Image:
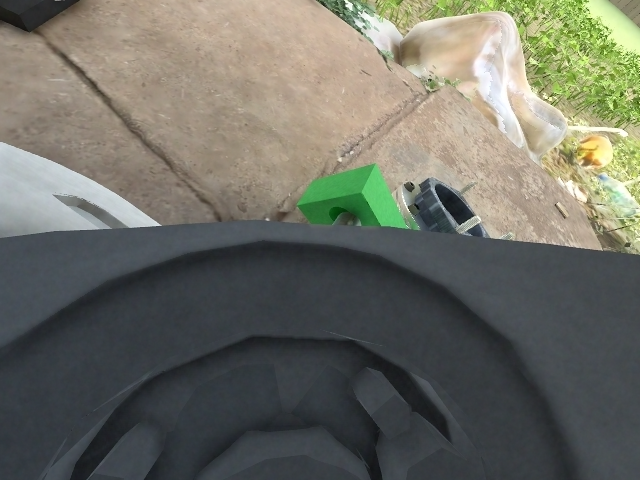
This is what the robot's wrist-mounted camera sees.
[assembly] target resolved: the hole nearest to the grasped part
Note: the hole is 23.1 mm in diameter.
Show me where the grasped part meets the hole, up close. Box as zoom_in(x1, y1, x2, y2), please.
zoom_in(310, 160, 410, 260)
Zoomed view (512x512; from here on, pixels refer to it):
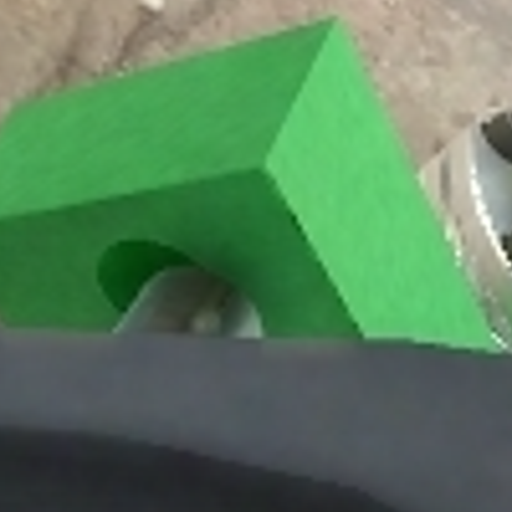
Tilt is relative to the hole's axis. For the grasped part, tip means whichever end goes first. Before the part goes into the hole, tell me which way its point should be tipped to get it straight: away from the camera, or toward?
Toward
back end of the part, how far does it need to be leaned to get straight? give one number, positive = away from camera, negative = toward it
+8°
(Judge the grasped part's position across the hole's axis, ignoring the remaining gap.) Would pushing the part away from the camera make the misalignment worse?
No
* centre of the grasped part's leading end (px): (201, 319)
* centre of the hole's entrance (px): (159, 290)
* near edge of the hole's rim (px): (178, 250)
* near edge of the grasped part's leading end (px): (225, 276)
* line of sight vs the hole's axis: 52°
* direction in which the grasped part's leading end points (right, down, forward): [0.44, -0.65, 0.62]
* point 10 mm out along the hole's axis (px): (136, 333)
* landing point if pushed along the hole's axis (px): (208, 305)
